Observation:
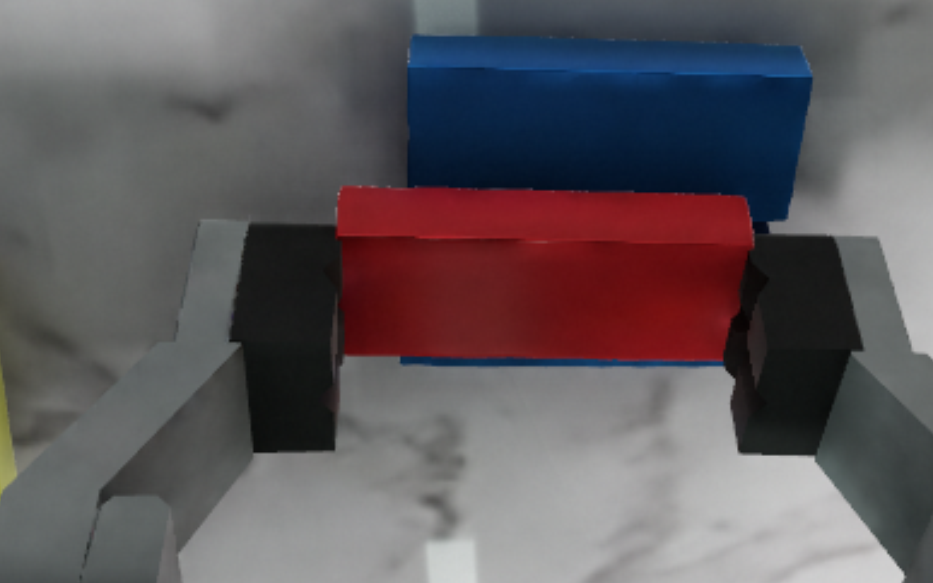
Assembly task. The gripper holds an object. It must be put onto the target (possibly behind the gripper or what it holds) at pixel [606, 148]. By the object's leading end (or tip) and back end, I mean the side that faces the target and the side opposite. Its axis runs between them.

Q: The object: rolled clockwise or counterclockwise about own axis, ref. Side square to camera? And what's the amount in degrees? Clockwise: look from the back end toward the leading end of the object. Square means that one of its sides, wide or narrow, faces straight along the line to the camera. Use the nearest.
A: 6° clockwise
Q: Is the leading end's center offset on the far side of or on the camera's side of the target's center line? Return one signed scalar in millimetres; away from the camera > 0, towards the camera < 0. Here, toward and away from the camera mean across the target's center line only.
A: +9
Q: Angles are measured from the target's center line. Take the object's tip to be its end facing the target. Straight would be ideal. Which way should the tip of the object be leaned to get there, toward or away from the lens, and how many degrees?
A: Away from the lens, 8°
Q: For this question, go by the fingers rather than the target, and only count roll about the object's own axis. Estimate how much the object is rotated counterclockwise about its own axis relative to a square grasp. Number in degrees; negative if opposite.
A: 0
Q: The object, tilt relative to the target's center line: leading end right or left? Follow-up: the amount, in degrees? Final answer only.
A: 1° right
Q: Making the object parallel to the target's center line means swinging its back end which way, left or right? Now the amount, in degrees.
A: 1° right
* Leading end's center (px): (539, 251)
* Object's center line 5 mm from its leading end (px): (541, 286)
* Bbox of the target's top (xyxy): [404, 65, 817, 225]
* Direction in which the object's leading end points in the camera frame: [-0.05, -0.65, 0.76]
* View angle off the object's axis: 48°
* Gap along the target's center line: 5 mm
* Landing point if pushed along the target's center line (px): (538, 224)
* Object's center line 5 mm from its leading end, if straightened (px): (541, 281)
